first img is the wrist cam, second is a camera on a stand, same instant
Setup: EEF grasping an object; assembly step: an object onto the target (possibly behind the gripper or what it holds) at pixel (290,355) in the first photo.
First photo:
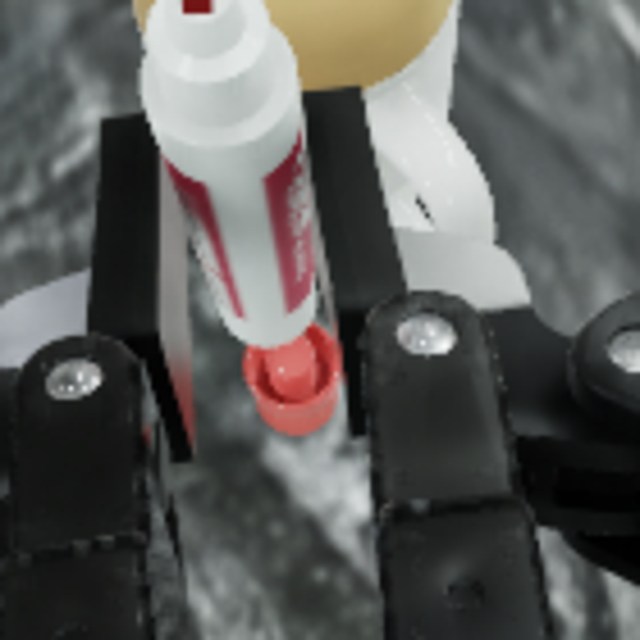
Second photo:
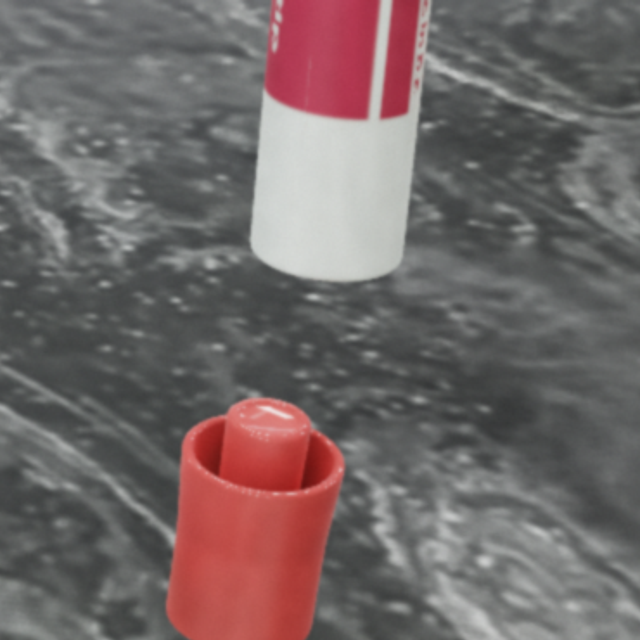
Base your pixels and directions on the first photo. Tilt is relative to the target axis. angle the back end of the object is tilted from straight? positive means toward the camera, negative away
+6.4°
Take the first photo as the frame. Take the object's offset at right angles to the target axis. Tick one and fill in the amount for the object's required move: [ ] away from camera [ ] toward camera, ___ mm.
Toward camera, 2.8 mm
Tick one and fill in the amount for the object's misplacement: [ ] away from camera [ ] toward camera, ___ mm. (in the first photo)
Away from camera, 2.8 mm
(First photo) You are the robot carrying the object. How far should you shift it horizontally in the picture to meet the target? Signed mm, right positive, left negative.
+2.2 mm
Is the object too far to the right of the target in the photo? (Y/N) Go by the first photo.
N
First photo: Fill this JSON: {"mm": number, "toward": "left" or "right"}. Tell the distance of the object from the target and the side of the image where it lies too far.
{"mm": 2.2, "toward": "left"}
